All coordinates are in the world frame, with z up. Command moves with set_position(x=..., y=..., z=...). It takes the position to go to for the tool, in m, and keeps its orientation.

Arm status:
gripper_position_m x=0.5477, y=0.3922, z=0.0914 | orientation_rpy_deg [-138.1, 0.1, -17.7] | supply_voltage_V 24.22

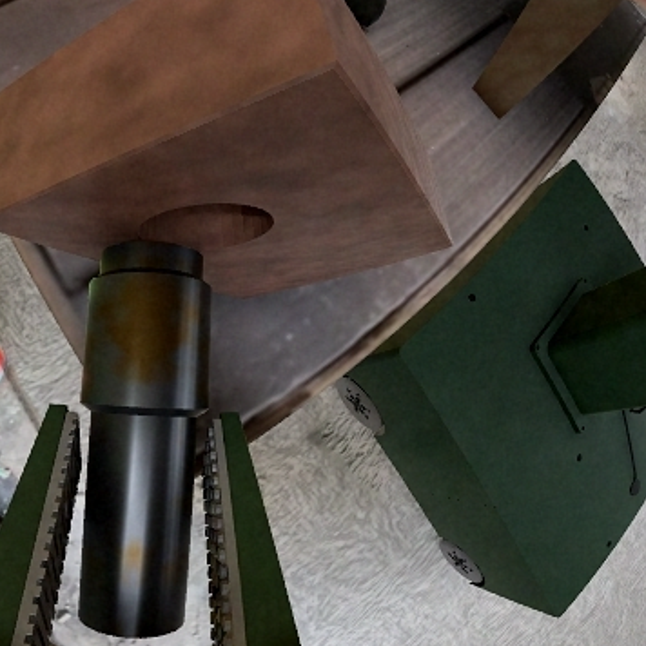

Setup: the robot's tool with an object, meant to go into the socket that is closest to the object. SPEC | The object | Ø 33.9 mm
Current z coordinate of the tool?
0.0914
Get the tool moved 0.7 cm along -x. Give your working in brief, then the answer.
Now at x=0.5477, y=0.3922, z=0.0914
Move by x=-0.0070, y=0.0000, z=0.0000
x: 0.5477 - 0.0070 = 0.5407
y: 0.3922 + 0.0000 = 0.3922
z: 0.0914 + 0.0000 = 0.0914
Answer: set_position(x=0.5407, y=0.3922, z=0.0914)
